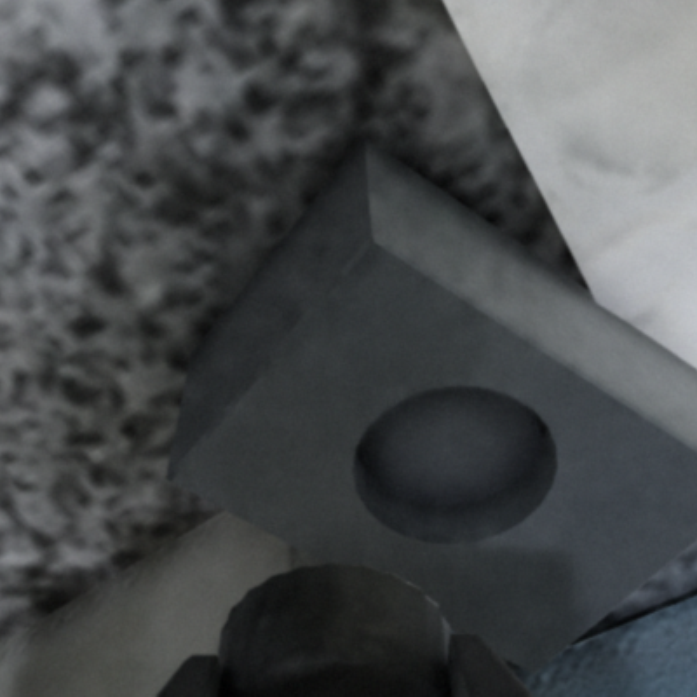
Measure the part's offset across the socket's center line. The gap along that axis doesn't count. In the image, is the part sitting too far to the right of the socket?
No
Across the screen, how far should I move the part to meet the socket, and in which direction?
16.1 mm to the right
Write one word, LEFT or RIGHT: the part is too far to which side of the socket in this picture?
LEFT
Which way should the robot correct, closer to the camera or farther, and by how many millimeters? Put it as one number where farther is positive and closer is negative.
+1.8 mm
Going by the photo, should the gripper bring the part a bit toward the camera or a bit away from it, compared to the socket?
A bit away from the camera, 1.8 mm.
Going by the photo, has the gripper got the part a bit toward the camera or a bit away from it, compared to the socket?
A bit toward the camera, 1.8 mm.
